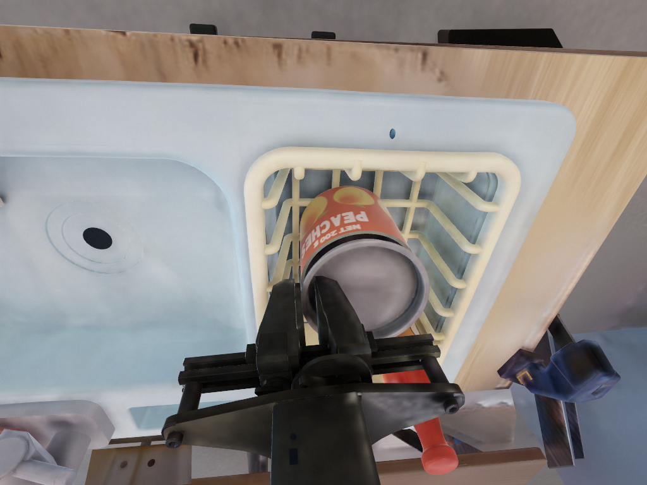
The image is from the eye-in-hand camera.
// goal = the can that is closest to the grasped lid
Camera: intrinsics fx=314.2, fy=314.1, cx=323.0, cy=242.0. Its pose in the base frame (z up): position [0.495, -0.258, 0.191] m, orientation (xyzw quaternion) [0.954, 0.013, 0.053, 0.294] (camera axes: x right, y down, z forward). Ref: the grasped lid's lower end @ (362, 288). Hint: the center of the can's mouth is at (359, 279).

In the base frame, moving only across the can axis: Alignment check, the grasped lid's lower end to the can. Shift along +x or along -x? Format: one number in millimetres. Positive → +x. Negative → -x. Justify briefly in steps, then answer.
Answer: Move right ≈ -0.5 mm, along [0.95, 0.32, 0.00]
Move farther from the camera ≈ -0.1 mm, along [0.32, -0.95, 0.00]
x: -0.5 × 0.95 + -0.1 × 0.32 = -0.5 mm
=> -0.5
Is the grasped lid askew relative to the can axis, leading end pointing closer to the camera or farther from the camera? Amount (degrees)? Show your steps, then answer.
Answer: Leading end at (362, 288)
10 mm back along its center line: (366, 300)
If it were straight, that would be at (366, 302)
The difference has a component of 1.6 px closer to the camera
At about 1.41 px/mm, that's 1.6 / 1.41 = 1.1 mm
Its tail end leans asin(1.1 / 10) = 6° that way, so its leading end points farther from the camera
=> 6° farther
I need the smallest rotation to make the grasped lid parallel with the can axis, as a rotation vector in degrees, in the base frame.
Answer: [6, 2, 0]
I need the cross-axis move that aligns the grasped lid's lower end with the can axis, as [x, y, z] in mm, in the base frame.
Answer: [-0.5, 0.0, 0.0]
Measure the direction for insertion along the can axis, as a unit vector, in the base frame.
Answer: [0.00, 0.00, -1.00]
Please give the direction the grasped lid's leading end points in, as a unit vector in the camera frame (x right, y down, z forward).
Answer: [-0.07, -0.47, 0.88]
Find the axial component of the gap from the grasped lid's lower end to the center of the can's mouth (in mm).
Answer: 6.9
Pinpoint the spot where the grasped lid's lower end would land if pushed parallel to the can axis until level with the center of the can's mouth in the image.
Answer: (360, 279)
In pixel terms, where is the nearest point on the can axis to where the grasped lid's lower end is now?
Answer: (361, 288)
